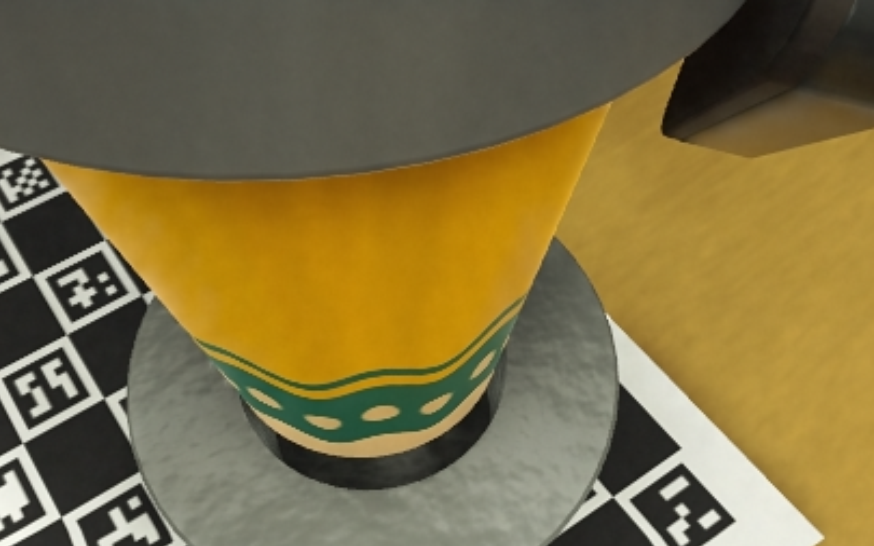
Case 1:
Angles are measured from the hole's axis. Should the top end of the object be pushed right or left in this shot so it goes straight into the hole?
Left.
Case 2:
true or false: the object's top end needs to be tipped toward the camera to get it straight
true
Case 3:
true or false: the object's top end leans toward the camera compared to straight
false
